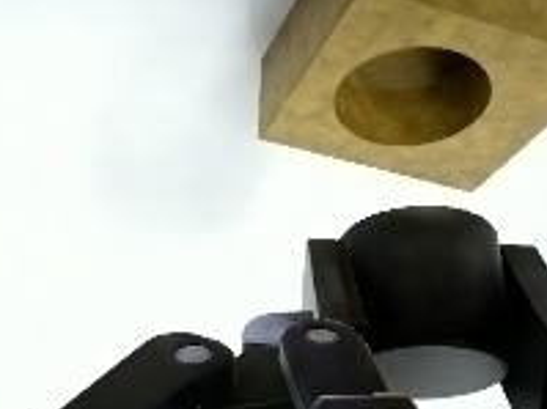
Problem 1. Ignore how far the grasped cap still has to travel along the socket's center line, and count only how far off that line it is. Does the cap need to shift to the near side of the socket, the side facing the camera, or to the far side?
near

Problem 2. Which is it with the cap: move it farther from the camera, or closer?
Move it closer to the camera, 4.8 mm.
